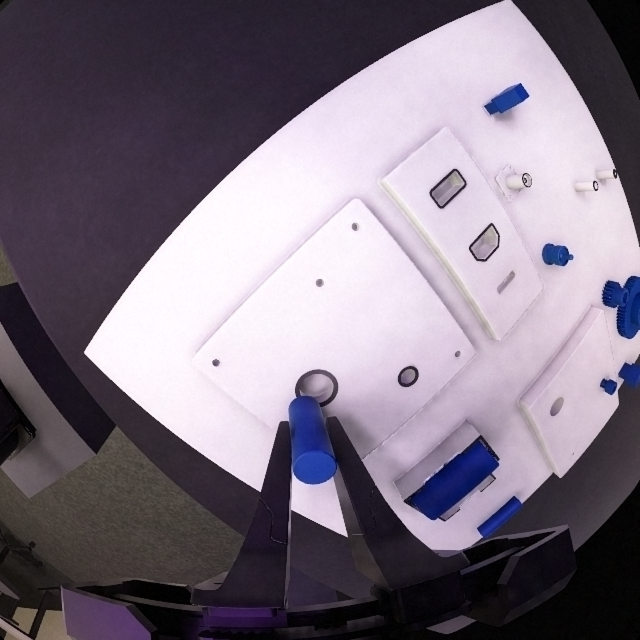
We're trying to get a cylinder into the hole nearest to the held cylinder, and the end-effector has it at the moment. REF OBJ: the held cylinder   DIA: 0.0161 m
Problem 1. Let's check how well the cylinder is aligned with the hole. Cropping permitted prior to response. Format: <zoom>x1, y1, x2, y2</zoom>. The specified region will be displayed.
<zoom>250, 320, 400, 470</zoom>
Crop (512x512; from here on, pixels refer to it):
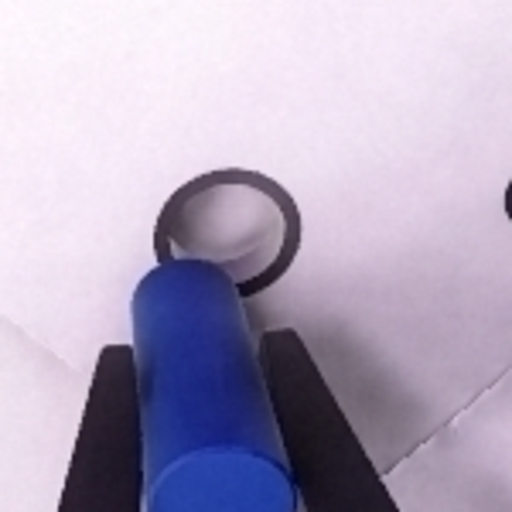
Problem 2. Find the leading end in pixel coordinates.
(185, 305)
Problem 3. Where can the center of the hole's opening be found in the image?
(228, 236)
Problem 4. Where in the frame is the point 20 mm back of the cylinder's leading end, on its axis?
(197, 373)
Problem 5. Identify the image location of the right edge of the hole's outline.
(285, 222)
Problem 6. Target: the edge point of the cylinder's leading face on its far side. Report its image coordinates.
(197, 351)
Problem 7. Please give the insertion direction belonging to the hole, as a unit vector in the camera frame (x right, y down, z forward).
[-0.15, -0.26, 0.95]
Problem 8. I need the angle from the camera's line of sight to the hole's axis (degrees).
29
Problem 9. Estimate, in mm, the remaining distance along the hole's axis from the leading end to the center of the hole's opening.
3.1 mm
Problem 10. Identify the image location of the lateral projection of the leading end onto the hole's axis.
(231, 246)
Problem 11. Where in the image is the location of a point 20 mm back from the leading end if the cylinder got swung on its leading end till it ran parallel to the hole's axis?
(202, 383)
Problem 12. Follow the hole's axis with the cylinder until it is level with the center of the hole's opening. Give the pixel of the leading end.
(183, 295)
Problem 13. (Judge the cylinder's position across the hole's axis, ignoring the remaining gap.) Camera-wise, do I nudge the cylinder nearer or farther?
nearer
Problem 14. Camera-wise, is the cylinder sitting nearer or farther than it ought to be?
farther
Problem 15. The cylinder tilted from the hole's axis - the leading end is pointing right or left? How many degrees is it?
1° right
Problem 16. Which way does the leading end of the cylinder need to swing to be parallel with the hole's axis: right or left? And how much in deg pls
1° left
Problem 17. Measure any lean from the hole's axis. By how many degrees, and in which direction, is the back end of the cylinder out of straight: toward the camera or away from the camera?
5°, toward the camera
